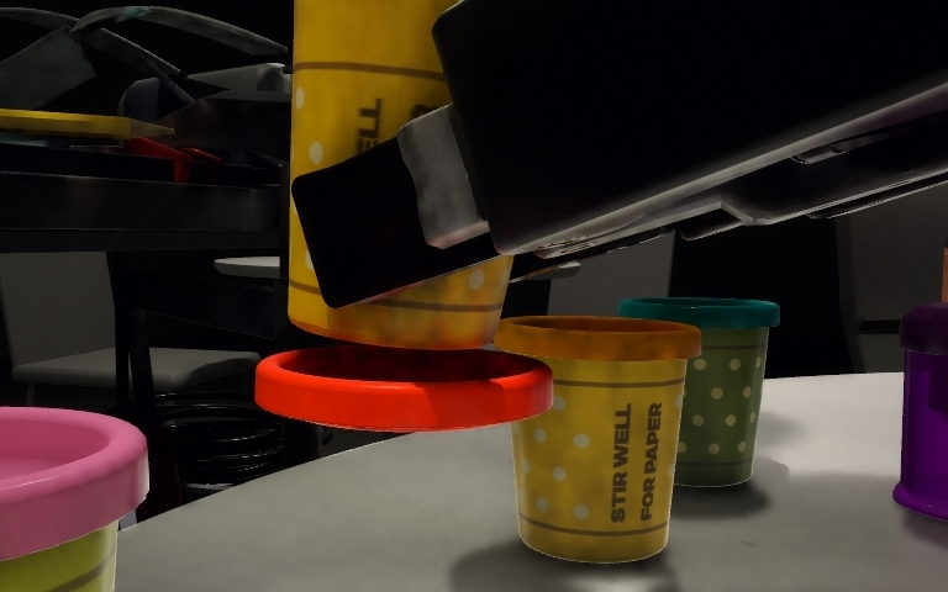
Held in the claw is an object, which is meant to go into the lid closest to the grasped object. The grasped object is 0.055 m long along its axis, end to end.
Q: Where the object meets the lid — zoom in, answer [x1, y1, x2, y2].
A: [90, 0, 650, 560]
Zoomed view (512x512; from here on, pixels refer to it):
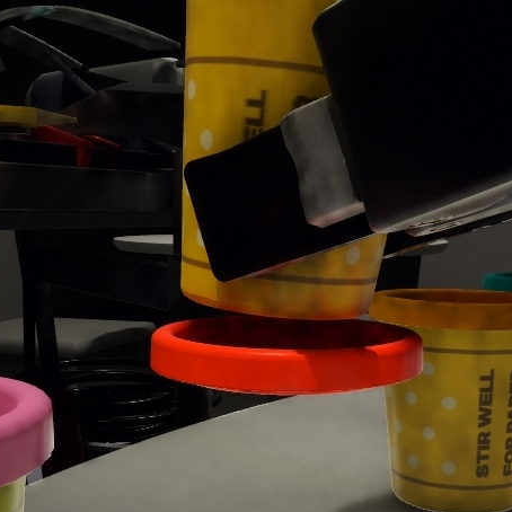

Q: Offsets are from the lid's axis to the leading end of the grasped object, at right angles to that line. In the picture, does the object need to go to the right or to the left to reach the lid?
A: It needs to go to the right.

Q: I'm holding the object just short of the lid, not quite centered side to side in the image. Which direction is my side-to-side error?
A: Leftward.

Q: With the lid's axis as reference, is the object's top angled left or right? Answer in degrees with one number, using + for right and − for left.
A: +6

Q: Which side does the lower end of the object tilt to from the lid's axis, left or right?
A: left

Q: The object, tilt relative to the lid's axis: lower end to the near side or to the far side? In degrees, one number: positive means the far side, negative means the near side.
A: +2

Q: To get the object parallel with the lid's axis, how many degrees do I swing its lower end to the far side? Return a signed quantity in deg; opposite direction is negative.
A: -2

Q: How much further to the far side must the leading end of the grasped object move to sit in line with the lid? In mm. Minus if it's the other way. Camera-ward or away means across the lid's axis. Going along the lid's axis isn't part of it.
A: -6

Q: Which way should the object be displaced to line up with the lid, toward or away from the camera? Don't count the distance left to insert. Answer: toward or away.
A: toward

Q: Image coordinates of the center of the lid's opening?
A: [289, 332]

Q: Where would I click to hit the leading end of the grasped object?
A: [275, 304]

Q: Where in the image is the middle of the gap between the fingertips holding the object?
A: [284, 220]

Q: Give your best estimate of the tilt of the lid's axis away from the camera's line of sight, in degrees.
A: 82°

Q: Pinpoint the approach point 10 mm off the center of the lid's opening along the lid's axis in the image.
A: [289, 279]

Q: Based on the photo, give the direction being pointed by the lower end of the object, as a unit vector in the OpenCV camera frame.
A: [-0.13, 0.99, 0.10]

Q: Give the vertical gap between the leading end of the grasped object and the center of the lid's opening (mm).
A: 5 mm

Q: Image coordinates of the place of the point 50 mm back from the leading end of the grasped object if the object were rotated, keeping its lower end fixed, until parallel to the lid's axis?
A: [277, 46]

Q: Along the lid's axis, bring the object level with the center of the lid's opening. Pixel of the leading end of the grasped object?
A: [275, 327]
